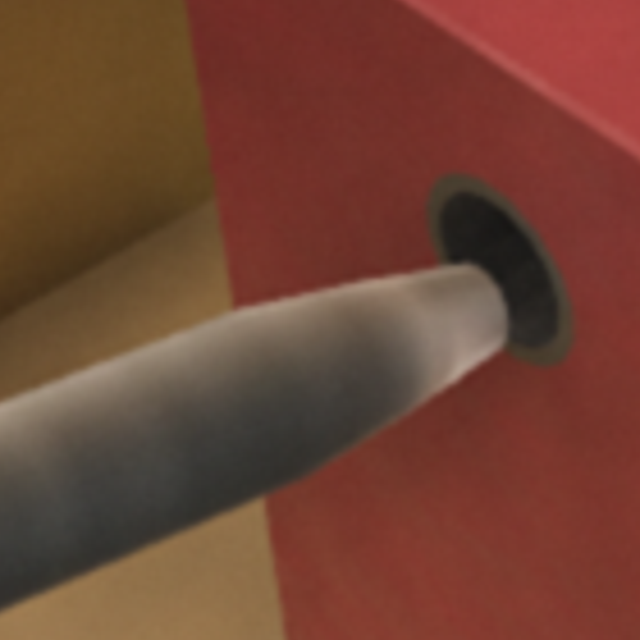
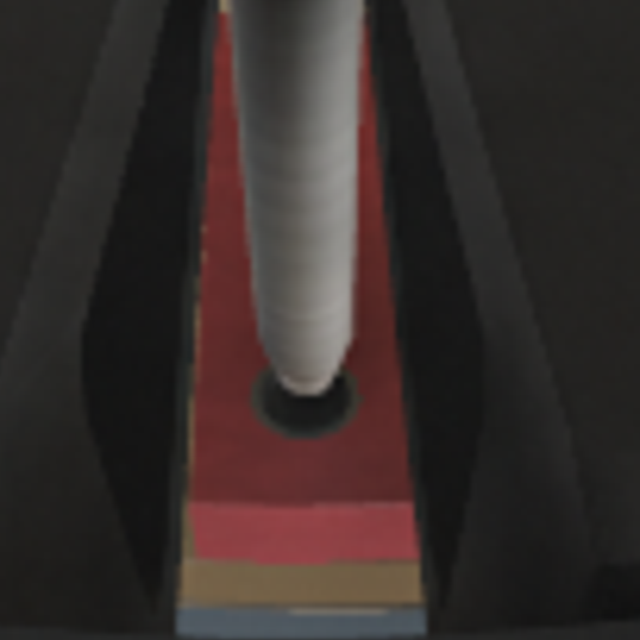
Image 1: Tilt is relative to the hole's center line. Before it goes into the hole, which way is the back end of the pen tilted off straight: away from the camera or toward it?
The back end is tilted 10° toward the camera.

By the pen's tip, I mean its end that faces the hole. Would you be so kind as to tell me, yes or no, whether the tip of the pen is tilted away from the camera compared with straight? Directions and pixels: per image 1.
Yes

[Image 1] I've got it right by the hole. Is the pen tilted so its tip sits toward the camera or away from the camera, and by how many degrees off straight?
Tip away from the camera, 10°

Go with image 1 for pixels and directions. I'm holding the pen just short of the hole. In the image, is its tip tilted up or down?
Down

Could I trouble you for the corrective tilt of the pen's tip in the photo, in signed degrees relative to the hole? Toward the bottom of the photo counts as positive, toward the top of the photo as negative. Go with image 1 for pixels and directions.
-8°

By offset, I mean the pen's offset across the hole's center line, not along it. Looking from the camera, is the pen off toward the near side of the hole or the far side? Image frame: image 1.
Far side

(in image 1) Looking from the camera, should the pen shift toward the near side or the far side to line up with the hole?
Near side

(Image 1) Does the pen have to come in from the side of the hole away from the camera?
Yes

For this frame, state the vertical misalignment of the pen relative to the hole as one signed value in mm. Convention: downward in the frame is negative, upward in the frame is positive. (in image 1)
-1 mm

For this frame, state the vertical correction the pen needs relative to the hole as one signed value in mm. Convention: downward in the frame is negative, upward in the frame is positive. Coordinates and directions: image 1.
+1 mm
